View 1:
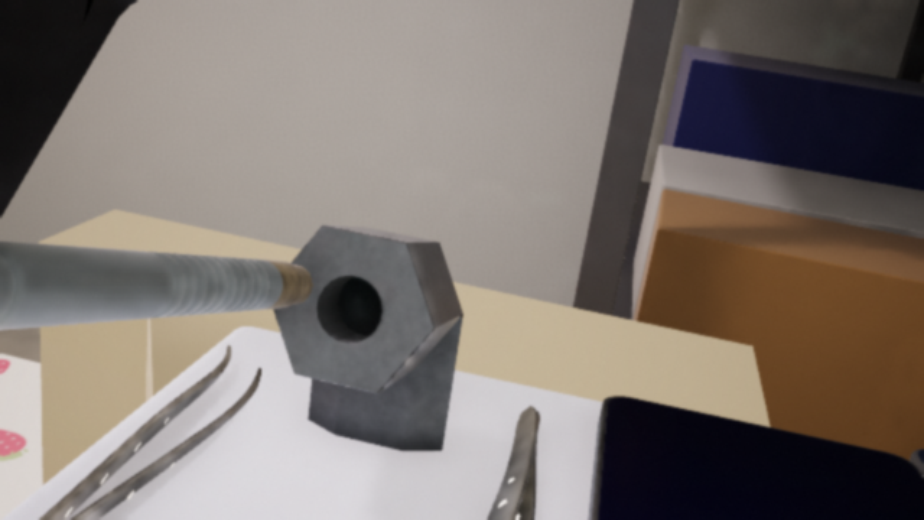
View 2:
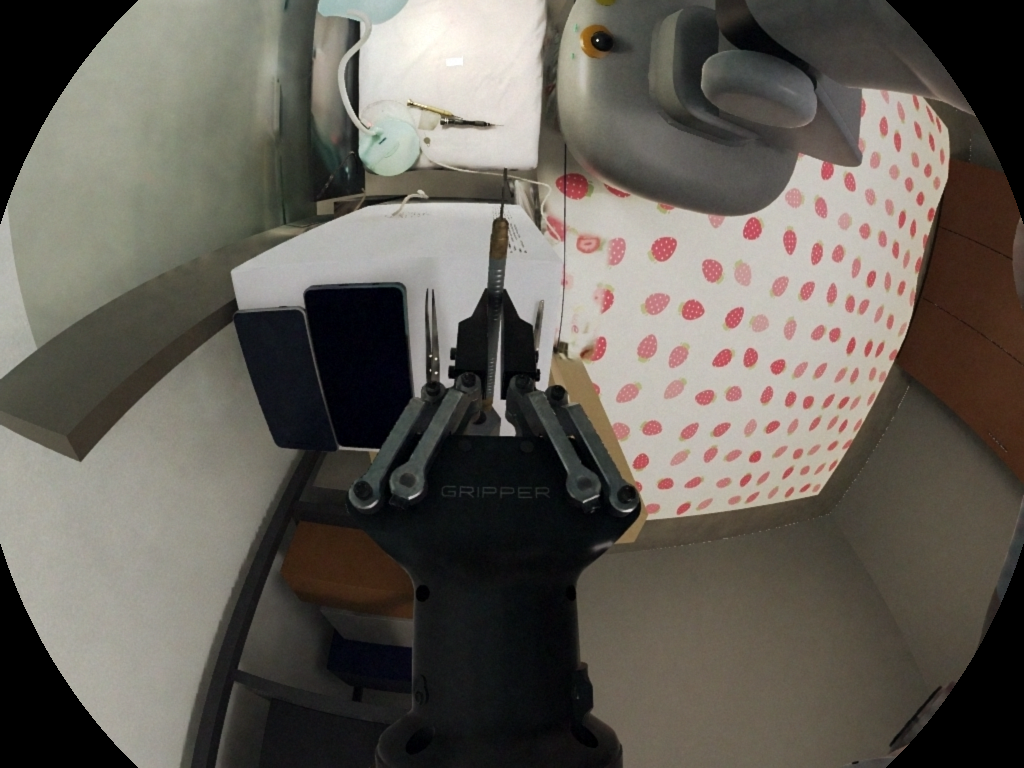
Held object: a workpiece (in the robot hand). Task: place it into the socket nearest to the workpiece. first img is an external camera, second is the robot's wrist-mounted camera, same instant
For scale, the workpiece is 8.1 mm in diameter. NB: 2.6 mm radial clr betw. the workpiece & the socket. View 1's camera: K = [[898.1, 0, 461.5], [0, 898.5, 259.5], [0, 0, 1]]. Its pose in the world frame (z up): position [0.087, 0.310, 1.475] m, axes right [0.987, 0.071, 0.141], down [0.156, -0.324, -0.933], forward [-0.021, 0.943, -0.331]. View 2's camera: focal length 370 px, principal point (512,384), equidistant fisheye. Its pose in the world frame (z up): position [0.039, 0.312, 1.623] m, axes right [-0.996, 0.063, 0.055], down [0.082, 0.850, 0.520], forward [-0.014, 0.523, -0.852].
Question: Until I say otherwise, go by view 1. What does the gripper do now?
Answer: Swing the workpiece's rear end 3 deg toward the bottom of the picture, pivoting on its leading end. Move the workpiece 6.6 mm toward the bottom of the picture and 4.1 mm toward the viewer. Then slide it straight in.
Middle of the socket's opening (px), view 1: (349,309)
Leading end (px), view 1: (296,284)
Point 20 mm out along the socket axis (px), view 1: (317,317)
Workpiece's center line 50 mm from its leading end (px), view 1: (163,285)
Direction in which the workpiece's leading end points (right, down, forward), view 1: [0.15, 0.03, 0.99]
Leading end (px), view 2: (486,408)
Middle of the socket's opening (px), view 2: (477,417)
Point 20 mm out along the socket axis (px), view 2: (477,400)
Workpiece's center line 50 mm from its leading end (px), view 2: (489,359)
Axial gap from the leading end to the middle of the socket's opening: 16.2 mm
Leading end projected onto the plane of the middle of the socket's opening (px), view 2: (485,422)
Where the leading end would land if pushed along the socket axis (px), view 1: (323,280)
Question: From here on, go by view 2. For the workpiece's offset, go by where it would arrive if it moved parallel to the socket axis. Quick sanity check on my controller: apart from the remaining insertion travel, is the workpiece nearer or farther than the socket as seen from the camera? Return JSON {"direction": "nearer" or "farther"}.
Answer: {"direction": "nearer"}
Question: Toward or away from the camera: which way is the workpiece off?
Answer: Toward the camera
